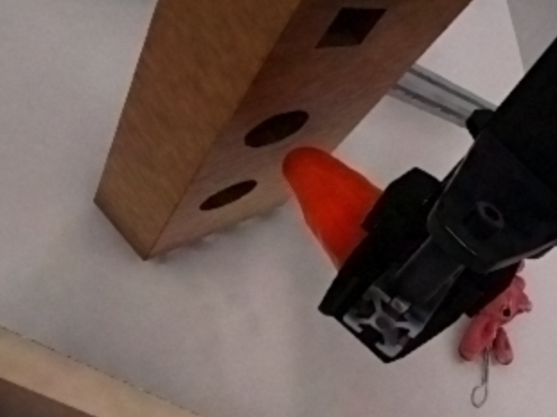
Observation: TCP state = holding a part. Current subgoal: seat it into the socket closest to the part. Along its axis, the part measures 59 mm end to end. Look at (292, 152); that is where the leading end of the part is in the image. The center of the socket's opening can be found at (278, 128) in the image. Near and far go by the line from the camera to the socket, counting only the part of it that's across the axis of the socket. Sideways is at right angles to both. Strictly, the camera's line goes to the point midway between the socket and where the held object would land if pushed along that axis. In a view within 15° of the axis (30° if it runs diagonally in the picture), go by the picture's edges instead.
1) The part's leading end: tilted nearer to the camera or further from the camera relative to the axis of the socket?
further

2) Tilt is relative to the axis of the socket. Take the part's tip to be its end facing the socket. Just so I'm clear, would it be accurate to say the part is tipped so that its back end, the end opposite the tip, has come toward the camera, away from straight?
Yes

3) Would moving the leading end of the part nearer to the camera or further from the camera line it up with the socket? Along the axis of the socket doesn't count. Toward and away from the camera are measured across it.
nearer

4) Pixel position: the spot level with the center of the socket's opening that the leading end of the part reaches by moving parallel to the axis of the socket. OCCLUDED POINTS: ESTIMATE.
(278, 133)

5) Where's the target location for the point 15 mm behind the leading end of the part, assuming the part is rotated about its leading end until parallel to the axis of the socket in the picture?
(324, 194)

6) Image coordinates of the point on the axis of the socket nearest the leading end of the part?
(292, 147)
